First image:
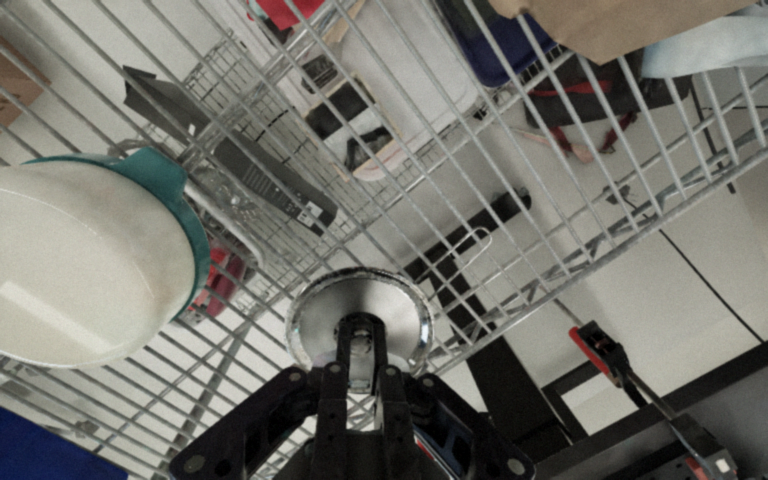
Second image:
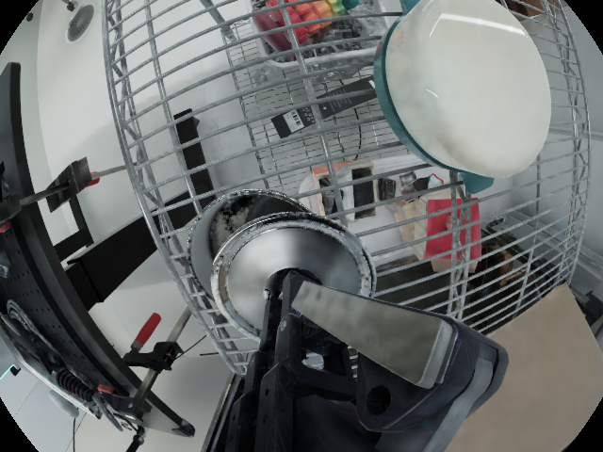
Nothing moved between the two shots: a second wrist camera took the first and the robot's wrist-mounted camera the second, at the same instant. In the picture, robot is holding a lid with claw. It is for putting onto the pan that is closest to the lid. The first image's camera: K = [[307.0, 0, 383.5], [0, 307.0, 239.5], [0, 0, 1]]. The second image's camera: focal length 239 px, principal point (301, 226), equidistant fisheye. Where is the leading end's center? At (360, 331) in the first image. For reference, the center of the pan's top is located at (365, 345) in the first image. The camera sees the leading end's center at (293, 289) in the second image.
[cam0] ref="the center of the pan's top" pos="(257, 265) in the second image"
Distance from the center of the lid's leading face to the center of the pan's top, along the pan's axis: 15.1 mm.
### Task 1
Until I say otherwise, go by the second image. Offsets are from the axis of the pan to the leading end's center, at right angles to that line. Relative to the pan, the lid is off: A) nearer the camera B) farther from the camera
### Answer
B
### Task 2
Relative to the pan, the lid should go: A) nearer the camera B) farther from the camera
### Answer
A
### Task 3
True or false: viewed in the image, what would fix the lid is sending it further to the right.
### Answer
False
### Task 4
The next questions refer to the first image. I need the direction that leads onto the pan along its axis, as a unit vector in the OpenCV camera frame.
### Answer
[-0.06, -0.36, 0.93]
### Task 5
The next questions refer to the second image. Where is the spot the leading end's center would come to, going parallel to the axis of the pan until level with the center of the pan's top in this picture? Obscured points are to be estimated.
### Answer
(293, 276)
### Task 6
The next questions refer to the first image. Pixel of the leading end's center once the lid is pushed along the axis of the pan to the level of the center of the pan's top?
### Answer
(360, 317)
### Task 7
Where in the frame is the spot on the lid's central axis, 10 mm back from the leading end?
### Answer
(360, 341)
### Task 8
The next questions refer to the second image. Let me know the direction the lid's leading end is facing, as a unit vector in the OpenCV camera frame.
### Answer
[-0.03, -0.35, 0.94]
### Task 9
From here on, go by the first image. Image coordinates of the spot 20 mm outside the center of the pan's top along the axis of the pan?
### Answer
(365, 365)
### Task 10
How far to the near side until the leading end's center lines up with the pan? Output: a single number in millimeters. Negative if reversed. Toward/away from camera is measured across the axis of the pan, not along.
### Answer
-24.2
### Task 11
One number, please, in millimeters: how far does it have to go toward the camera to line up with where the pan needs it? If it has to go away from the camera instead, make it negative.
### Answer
-24.2 mm
